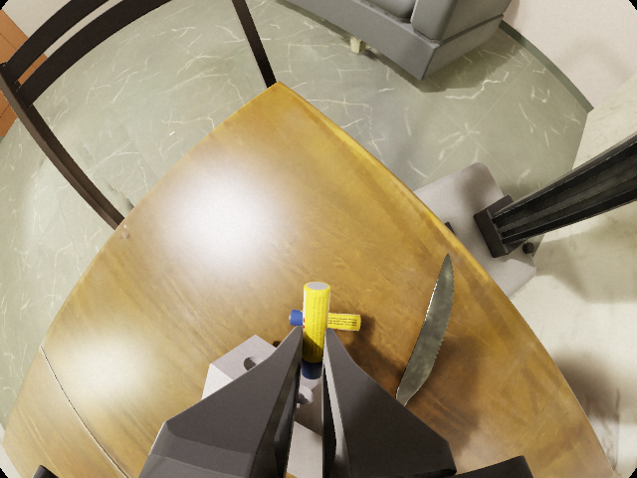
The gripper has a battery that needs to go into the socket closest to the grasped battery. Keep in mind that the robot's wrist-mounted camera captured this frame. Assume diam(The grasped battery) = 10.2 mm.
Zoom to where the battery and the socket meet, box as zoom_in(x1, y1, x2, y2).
zoom_in(260, 290, 400, 430)
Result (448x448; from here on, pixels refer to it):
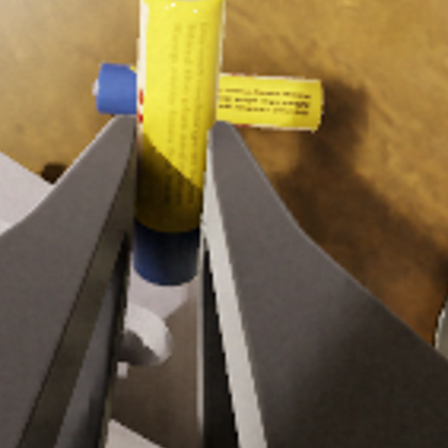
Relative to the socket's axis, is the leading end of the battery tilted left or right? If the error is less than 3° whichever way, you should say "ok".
right
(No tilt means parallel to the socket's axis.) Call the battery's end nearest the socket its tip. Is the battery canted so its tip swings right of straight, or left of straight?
Right
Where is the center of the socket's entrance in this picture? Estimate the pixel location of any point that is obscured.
(131, 333)
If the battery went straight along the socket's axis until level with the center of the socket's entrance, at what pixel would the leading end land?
(131, 333)
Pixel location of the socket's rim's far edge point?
(145, 308)
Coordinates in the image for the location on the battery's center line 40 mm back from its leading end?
(182, 18)
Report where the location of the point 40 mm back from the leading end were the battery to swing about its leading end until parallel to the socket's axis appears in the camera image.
(288, 41)
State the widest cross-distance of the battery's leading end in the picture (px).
72 px
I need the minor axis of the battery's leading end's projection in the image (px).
45 px
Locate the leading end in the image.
(167, 270)
